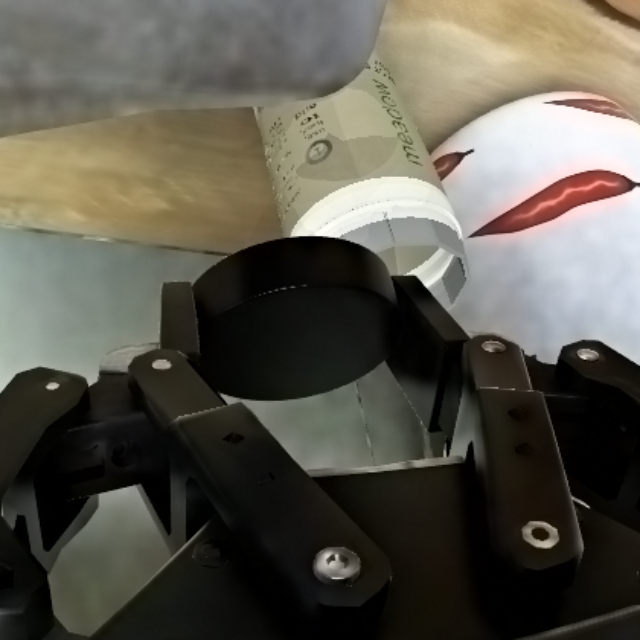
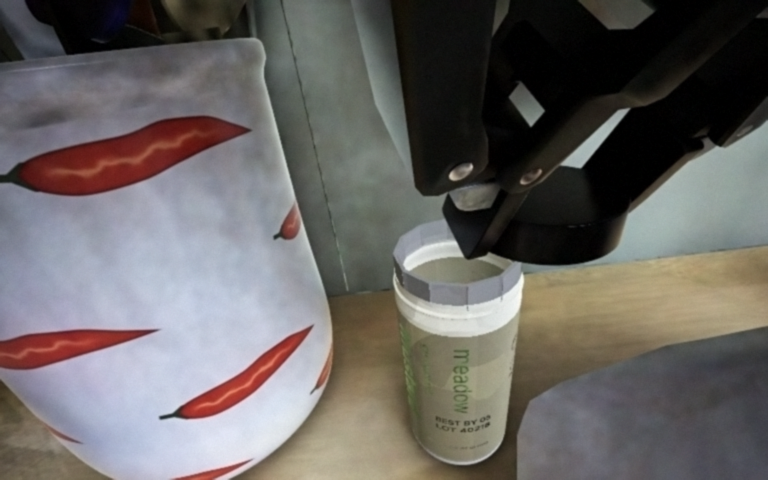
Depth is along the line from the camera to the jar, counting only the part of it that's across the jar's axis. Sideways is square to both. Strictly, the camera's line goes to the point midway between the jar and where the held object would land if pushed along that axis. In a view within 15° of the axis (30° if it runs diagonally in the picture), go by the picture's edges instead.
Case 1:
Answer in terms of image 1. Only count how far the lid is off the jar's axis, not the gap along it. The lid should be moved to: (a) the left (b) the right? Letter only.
b

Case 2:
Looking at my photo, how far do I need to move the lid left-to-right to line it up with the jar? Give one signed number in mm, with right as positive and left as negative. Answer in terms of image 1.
+25 mm

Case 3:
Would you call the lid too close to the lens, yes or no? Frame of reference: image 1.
Yes

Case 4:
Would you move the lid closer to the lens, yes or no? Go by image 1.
No
